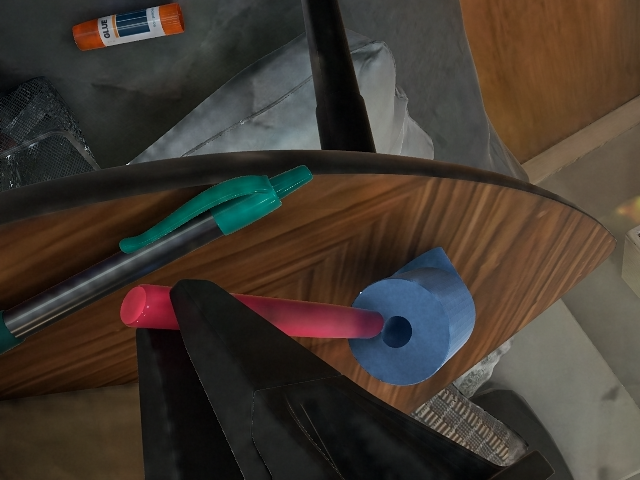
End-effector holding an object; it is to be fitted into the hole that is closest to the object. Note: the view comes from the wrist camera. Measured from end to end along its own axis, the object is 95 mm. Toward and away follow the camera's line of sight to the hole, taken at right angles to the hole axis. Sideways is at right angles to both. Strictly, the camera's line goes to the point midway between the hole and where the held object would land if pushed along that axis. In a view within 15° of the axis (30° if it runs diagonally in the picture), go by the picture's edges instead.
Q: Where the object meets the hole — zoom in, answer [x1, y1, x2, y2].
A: [290, 240, 440, 390]
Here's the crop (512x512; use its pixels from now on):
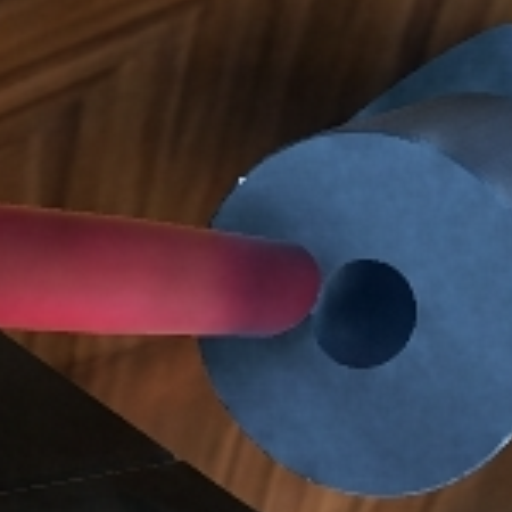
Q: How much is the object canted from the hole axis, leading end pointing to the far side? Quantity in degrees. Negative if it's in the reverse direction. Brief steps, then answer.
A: Leading end at [291, 286]
30 mm back along its center line: [103, 269]
If it were straight, that would be at [174, 344]
The difference has a component of 33.9 px to the far side
At about 10.93 px/mm, that's 33.9 / 10.93 = 3.1 mm
Its tail end leans asin(3.1 / 30) = 6° that way, so its leading end points to the near side
=> -6
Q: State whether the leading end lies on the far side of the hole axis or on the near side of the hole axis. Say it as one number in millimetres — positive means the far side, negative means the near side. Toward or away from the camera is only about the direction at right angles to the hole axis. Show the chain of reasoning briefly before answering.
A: Leading end at [291, 286], hole at [363, 314]
Gap along the axis ≈ 1.7 mm
Pushed straight in, it lands at [297, 283]
Its miss has a component of 42.7 px to the far side
Scale that way ≈ 9.85 px/mm
Offset = 42.7 / 9.85 = 4.3 mm
=> 4.3
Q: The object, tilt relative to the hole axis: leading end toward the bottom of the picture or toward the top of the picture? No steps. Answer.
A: down
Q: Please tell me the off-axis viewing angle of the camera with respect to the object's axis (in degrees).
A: 32
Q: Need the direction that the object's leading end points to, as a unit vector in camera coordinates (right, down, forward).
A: [0.60, 0.15, 0.79]
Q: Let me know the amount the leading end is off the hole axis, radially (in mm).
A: 7.0
